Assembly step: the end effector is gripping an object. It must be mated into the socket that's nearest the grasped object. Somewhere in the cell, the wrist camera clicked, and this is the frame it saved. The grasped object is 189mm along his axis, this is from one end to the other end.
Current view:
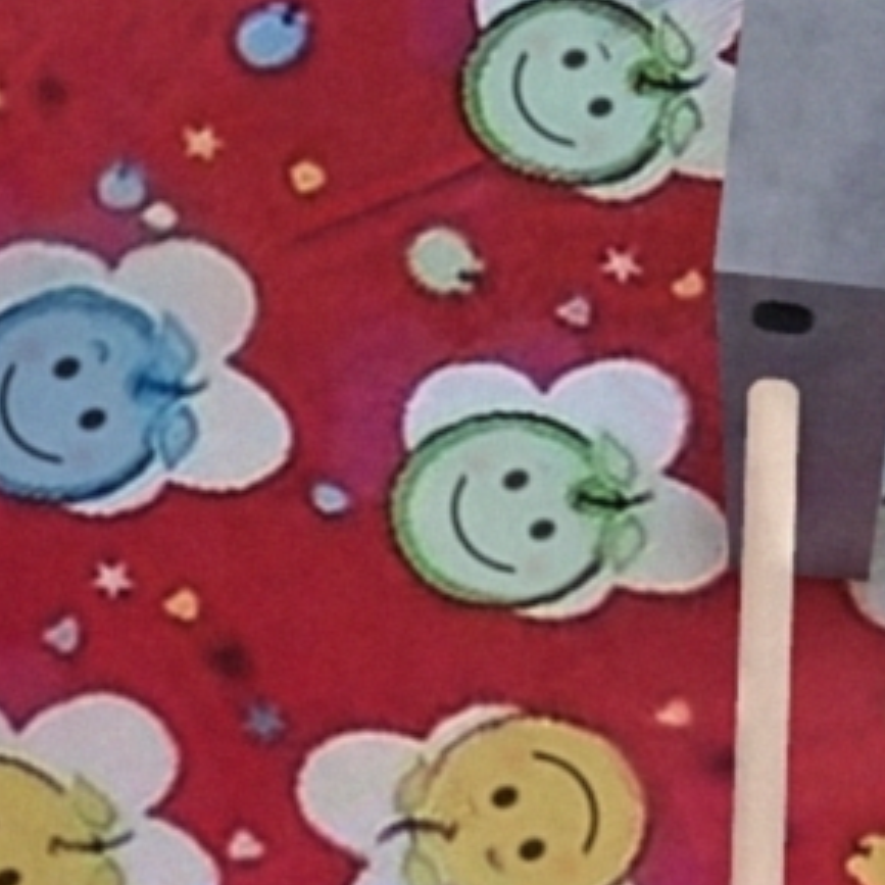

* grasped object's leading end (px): [773, 388]
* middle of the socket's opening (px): [782, 317]
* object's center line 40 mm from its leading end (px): [759, 800]
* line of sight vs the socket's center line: 62°
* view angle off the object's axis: 63°
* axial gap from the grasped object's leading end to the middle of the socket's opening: 6 mm
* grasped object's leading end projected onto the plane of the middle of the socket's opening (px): [779, 330]
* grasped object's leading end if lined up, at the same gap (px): [776, 377]
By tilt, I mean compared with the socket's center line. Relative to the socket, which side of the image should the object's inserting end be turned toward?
Right
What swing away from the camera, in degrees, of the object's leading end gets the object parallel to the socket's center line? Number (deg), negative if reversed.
0
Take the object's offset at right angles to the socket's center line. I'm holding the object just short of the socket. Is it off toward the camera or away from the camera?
It's off away from the camera.
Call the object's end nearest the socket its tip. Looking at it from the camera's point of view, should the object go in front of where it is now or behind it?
front
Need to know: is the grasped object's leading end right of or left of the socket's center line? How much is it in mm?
0 mm
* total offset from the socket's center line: 2 mm
